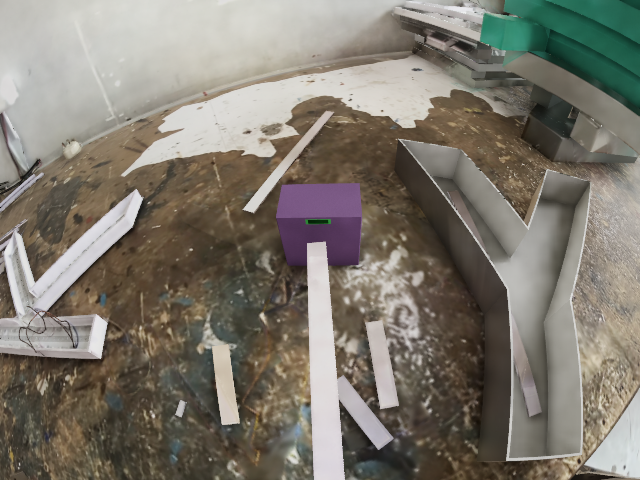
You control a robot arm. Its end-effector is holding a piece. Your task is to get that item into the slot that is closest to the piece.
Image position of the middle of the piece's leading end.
(316, 243)
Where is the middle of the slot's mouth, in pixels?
(318, 221)
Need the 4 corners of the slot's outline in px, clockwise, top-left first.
(307, 219), (328, 219), (328, 223), (308, 223)
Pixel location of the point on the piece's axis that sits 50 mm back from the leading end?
(319, 292)
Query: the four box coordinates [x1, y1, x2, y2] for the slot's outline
[307, 219, 328, 223]
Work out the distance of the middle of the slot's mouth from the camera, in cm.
26.1 cm
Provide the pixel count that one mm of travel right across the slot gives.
1.2
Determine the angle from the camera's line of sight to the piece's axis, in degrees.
43 degrees
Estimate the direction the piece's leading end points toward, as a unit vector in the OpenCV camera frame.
[-0.04, -0.67, 0.74]
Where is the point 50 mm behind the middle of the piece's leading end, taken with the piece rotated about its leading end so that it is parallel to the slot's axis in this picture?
(313, 298)
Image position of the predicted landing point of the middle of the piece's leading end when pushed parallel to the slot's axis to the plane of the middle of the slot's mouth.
(317, 223)
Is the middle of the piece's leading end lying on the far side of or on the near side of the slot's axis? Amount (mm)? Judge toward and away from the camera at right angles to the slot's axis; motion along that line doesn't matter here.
Far side, 2 mm
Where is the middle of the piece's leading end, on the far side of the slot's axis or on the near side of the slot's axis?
Far side
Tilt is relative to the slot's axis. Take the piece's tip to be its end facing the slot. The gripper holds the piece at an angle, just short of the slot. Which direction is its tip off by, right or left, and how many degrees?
Left, 4 degrees
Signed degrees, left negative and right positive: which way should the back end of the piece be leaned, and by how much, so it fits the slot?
-4°
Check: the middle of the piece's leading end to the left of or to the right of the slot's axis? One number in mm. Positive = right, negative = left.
0
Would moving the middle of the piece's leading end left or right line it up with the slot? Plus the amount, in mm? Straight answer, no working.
0 mm
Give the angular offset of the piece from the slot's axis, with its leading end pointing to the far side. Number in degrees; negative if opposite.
+9
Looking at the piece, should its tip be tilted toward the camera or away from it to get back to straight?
toward
